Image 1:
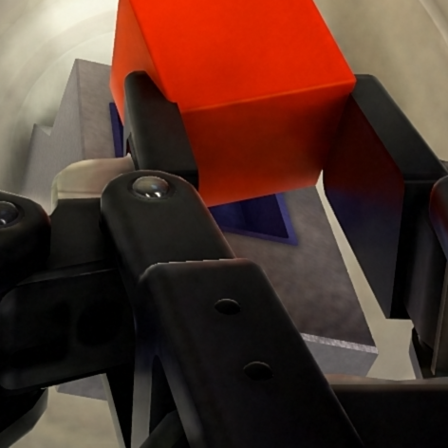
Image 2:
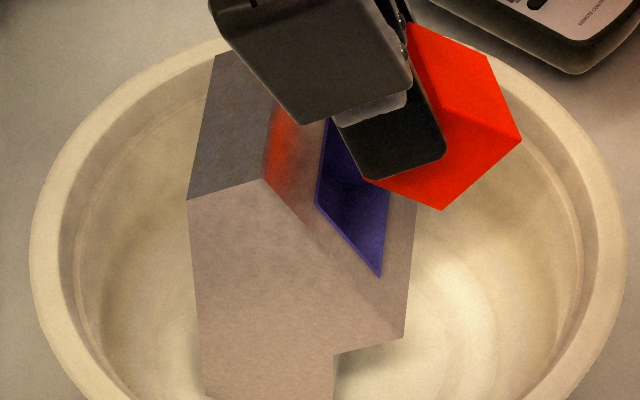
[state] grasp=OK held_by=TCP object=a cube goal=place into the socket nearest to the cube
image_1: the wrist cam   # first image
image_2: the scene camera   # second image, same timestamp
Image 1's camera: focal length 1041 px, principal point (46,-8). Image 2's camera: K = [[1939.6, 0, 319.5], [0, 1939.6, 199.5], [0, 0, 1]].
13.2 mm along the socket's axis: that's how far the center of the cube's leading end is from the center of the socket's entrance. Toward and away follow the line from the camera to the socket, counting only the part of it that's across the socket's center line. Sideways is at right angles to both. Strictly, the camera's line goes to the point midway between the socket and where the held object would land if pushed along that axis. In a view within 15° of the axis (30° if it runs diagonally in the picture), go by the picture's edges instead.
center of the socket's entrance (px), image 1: (198,169)
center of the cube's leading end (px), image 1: (209,132)
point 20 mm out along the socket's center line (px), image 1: (233,84)
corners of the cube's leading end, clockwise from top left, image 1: (108,84), (256,57), (318,185), (155,218)
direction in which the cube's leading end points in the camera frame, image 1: [-0.01, 0.69, 0.72]
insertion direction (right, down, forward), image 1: [-0.26, 0.85, 0.46]
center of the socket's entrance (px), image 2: (354,191)
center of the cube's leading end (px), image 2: (386,152)
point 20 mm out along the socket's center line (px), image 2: (421,172)
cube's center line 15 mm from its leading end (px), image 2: (427,116)
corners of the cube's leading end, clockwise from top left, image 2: (330,92), (409,126), (442,211), (362,180)
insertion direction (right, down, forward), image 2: [-0.85, 0.25, 0.46]
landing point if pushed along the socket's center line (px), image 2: (342,165)
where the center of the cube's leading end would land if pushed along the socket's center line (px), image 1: (185,189)

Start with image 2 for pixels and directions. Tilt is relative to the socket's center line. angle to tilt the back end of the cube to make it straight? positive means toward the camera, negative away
-3°

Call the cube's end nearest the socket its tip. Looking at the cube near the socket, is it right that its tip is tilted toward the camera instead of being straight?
No

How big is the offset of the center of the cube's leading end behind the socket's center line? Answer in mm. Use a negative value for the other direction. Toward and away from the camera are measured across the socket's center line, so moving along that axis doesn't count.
-2

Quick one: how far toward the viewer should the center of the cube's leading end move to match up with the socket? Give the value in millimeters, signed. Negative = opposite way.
-2

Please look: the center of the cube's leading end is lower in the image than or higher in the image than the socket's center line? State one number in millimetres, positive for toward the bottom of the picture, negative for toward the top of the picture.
-7

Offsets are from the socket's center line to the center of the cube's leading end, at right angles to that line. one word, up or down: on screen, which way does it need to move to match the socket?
down

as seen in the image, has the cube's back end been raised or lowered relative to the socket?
it's been raised.

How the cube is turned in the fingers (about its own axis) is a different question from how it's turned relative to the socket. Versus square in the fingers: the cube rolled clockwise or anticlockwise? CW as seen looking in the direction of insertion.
anticlockwise

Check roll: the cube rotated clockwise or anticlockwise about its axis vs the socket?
anticlockwise

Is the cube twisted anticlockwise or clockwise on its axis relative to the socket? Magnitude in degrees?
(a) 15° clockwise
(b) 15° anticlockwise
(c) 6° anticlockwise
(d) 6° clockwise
b

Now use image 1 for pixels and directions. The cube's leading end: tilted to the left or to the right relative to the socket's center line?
right

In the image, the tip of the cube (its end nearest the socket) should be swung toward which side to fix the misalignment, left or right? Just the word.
left

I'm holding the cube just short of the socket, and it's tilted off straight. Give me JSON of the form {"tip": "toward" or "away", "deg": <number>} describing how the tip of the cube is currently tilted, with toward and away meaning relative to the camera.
{"tip": "away", "deg": 22}

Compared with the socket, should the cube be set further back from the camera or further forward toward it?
Further back

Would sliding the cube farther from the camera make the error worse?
No
